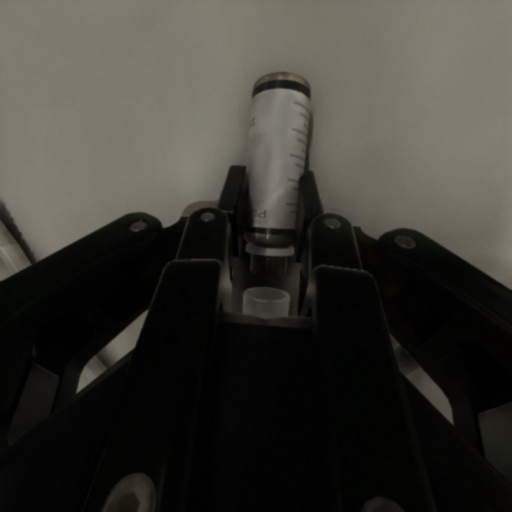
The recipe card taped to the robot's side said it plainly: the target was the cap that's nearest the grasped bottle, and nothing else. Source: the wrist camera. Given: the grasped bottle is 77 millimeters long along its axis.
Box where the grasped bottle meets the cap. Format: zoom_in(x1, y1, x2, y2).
zoom_in(180, 130, 370, 320)
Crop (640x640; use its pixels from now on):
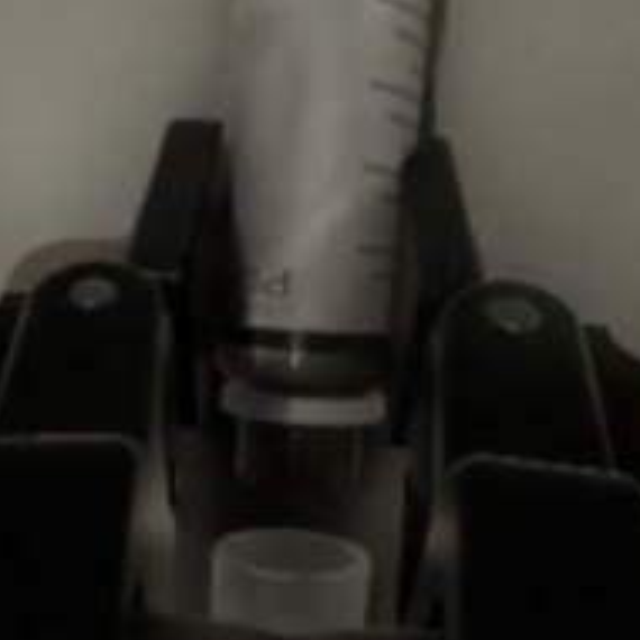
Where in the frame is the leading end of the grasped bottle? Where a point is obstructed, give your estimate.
(296, 476)
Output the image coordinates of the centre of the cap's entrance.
(291, 552)
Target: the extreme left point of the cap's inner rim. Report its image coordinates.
(228, 546)
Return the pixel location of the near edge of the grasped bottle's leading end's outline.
(295, 490)
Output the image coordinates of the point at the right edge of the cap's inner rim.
(356, 557)
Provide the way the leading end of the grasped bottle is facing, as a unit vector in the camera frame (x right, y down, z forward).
[-0.06, 0.98, 0.17]
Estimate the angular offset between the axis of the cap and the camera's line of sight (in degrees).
71°
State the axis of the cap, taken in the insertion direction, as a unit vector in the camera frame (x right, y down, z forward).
[-0.07, 0.98, 0.16]
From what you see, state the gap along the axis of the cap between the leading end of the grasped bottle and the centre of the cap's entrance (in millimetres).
10.9 mm
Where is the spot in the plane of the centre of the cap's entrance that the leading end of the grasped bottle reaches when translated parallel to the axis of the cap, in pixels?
(290, 552)
